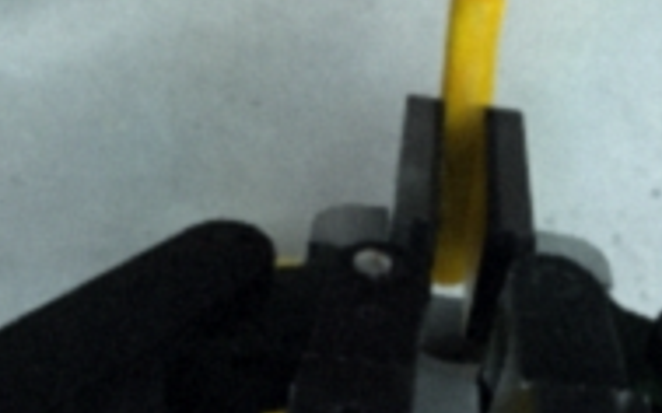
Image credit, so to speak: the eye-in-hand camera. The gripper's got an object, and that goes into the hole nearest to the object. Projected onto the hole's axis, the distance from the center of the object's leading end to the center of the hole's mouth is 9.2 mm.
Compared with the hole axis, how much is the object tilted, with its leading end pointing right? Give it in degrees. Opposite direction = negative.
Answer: +3
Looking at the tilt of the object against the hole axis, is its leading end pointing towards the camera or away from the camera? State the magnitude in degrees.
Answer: Towards, 9 degrees
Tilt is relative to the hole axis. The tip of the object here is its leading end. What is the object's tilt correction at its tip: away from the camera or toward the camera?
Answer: The tip needs 9° away from the camera.
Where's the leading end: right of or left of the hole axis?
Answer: Left
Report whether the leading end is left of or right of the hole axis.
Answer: Left
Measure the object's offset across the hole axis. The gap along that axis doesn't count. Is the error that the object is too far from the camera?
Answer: Yes
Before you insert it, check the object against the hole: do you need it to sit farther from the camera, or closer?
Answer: Closer
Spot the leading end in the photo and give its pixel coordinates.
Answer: (436, 278)
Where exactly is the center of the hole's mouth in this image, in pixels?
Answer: (452, 333)
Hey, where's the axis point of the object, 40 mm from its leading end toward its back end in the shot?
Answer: (470, 57)
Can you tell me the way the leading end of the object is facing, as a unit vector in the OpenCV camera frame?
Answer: [-0.15, 0.97, 0.21]
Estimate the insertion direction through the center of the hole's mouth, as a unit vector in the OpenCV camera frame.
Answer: [-0.18, 0.91, 0.37]
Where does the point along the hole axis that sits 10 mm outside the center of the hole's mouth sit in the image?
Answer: (463, 286)
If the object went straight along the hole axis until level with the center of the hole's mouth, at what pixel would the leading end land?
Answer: (427, 322)
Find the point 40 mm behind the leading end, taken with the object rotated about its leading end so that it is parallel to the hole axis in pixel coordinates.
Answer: (480, 65)
